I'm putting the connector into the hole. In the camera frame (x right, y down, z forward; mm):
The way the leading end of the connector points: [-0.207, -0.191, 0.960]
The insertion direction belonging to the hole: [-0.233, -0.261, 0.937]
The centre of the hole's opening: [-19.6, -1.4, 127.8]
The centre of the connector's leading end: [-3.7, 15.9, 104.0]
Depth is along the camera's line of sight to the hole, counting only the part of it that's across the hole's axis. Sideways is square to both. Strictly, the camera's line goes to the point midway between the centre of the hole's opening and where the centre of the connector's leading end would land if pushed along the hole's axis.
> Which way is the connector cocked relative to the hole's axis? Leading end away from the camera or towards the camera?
away
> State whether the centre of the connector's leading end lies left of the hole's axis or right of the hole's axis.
right
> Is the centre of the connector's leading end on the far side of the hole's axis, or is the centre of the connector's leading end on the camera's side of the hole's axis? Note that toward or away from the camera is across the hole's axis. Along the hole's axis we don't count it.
far side
